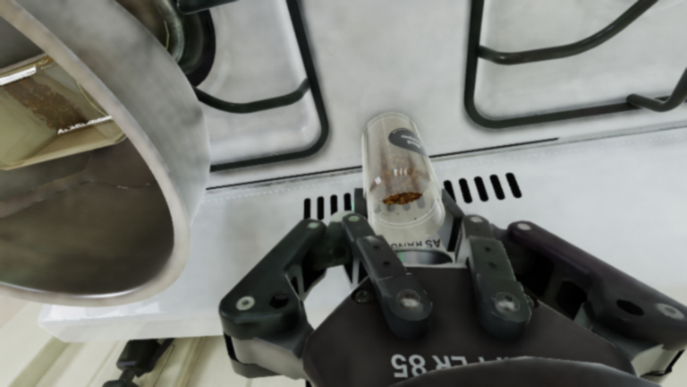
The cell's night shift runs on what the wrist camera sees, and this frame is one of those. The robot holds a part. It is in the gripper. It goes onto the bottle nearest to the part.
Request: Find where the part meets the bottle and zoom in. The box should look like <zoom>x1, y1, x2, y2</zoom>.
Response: <zoom>330, 150, 530, 350</zoom>
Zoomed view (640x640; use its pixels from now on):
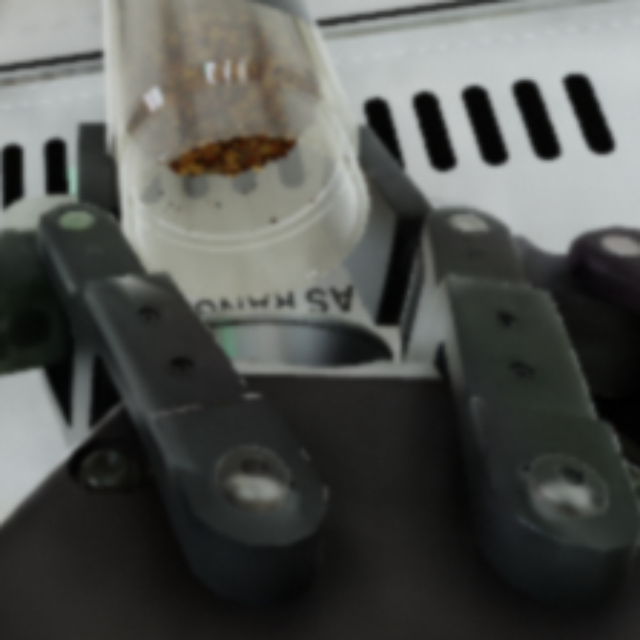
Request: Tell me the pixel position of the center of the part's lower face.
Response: [244, 370]
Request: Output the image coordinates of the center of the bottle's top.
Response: [244, 222]
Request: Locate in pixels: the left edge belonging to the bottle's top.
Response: [124, 241]
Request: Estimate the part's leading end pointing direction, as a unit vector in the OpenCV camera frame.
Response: [0.03, -0.79, 0.62]
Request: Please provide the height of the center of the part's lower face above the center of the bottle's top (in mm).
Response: 14 mm
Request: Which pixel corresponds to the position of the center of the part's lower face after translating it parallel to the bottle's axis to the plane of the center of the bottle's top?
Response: [233, 305]
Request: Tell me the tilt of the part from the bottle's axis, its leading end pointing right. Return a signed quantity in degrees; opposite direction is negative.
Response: 3
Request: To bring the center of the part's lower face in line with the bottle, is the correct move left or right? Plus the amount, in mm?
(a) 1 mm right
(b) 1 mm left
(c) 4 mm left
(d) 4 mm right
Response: d
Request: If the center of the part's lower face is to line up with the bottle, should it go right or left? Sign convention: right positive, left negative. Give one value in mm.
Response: 4
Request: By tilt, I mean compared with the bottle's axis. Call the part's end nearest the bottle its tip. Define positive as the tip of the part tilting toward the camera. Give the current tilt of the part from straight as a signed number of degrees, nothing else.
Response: 13
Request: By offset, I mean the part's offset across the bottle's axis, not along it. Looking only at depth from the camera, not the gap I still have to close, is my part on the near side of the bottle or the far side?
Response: It's on the far side.
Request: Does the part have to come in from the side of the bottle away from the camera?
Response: Yes
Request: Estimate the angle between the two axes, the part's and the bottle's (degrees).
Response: 14 degrees
